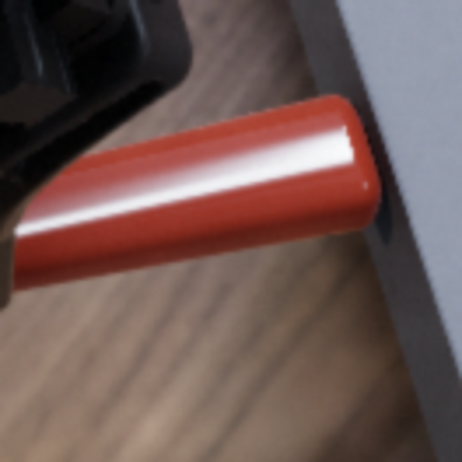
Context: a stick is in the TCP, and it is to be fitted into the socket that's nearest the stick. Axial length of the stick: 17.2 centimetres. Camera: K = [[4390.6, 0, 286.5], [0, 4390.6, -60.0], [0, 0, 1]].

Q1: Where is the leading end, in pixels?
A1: [369, 156]

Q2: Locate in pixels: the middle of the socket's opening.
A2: [370, 175]

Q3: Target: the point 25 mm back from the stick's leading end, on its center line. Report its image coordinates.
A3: [209, 191]

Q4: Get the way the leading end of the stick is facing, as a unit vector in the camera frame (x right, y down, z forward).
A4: [0.96, -0.20, 0.20]

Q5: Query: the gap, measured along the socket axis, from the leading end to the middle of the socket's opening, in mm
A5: 1.8

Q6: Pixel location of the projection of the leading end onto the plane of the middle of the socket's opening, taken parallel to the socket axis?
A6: [380, 154]

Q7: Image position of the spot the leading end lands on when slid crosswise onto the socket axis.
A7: [359, 178]

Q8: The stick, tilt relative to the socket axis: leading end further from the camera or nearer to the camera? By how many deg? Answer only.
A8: 0 degrees

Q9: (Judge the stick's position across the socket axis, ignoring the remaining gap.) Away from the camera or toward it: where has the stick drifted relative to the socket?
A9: Toward it

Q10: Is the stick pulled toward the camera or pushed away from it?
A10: pulled

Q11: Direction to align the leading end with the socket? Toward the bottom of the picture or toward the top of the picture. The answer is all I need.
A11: down

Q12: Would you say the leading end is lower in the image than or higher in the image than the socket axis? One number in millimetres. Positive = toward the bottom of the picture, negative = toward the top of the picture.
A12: -2.8
